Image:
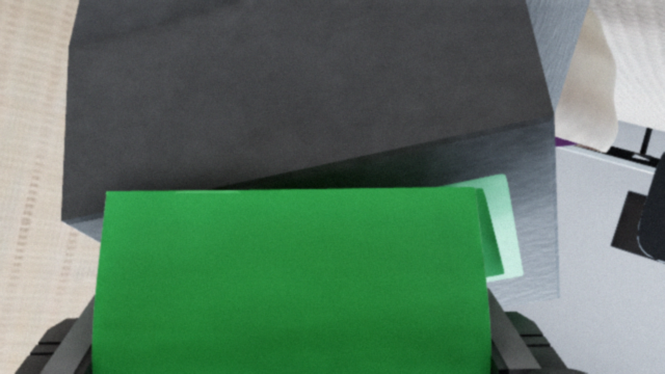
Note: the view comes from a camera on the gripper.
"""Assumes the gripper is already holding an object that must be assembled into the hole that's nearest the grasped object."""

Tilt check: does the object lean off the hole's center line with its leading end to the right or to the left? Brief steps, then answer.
Leading end at (294,257)
20 mm back along its center line: (294,354)
If it were straight, that would be at (302,355)
The difference has a component of 7.7 px to the left
At about 5.16 px/mm, that's 7.7 / 5.16 = 1.5 mm
Its tail end leans asin(1.5 / 20) = 4° that way, so its leading end points to the right
Final answer: right

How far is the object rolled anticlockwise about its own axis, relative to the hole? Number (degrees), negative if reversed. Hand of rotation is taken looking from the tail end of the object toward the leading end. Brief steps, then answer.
Across its leading end, its midline runs from (139,260) to (447,255)
Matched to the hole, that would run from (154,276) to (447,237)
So it's rolled about 18° clockwise
Final answer: -18

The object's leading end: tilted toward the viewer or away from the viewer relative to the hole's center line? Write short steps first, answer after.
If it were straight, the object would be seen about 71° from end-on
It's seen about 68° from end-on
Its tail end leans 71 - 68 = 3° toward the viewer, so its leading end points away from the viewer
Final answer: away

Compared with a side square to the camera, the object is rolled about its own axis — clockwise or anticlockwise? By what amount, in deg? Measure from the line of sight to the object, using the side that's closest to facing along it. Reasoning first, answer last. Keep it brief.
Across its leading end, its midline runs from (139,260) to (447,255)
Square to the camera, that would run from (138,259) to (446,256)
So it's rolled about 1° anticlockwise
Final answer: 1° anticlockwise

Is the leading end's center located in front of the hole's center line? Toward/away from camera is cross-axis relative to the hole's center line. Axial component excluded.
yes

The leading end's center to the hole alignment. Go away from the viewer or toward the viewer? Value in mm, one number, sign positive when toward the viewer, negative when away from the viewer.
-29.1
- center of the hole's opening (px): (362,262)
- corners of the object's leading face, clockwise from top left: (102,190), (476,186), (426,304), (164,308)
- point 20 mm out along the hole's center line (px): (373,343)
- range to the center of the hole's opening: 18.8 cm
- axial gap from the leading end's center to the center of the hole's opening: 7.0 mm
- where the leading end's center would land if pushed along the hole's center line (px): (291,226)
